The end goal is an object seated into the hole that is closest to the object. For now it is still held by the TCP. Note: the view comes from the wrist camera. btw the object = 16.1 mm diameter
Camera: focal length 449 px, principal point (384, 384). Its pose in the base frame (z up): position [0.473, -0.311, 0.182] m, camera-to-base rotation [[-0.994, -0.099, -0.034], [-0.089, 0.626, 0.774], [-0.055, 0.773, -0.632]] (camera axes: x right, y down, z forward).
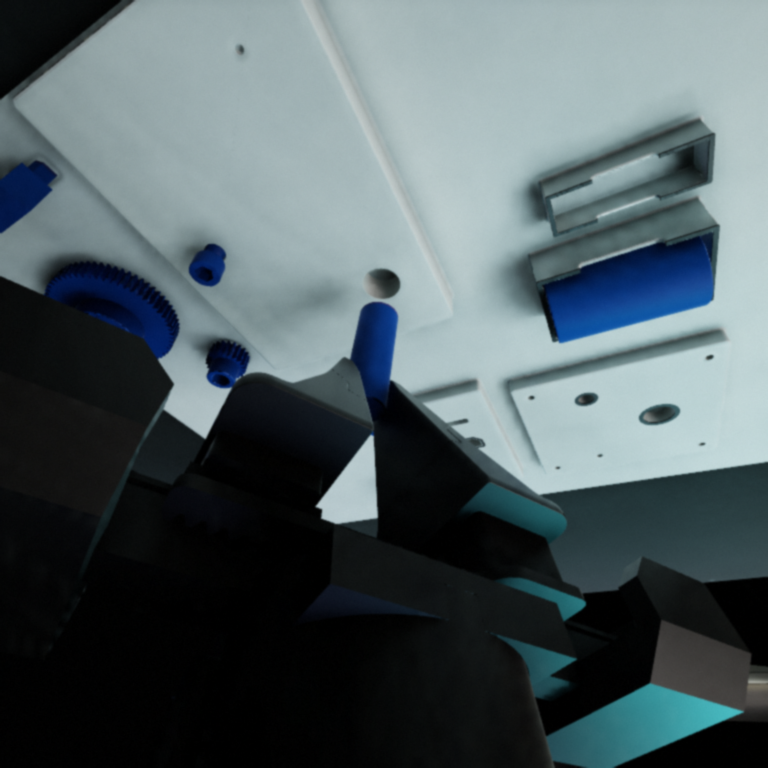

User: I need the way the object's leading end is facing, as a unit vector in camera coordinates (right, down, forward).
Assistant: [0.11, -0.76, 0.64]
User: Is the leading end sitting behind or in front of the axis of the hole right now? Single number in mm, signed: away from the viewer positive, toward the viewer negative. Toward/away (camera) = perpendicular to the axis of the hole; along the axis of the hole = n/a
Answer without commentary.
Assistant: -0.2
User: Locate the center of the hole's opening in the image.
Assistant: (381, 284)
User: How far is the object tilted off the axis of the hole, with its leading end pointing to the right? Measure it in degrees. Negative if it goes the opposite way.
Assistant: 3
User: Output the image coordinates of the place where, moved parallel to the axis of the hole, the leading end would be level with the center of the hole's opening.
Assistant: (382, 284)
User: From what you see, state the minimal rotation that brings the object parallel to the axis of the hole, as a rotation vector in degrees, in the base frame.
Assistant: [-1, -3, 0]
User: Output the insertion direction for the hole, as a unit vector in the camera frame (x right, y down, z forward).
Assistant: [0.06, -0.77, 0.63]
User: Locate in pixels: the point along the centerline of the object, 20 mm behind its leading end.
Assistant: (373, 350)
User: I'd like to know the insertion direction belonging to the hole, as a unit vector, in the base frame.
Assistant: [0.00, 0.00, -1.00]
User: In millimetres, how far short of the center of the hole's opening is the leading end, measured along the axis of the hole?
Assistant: 21.2 mm
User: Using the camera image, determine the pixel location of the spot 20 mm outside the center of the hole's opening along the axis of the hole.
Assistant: (378, 314)
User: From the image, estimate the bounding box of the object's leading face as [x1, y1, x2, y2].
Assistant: [360, 300, 398, 330]
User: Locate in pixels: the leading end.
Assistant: (379, 316)
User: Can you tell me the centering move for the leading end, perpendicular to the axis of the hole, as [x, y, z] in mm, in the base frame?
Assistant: [0.3, 0.2, 0.0]
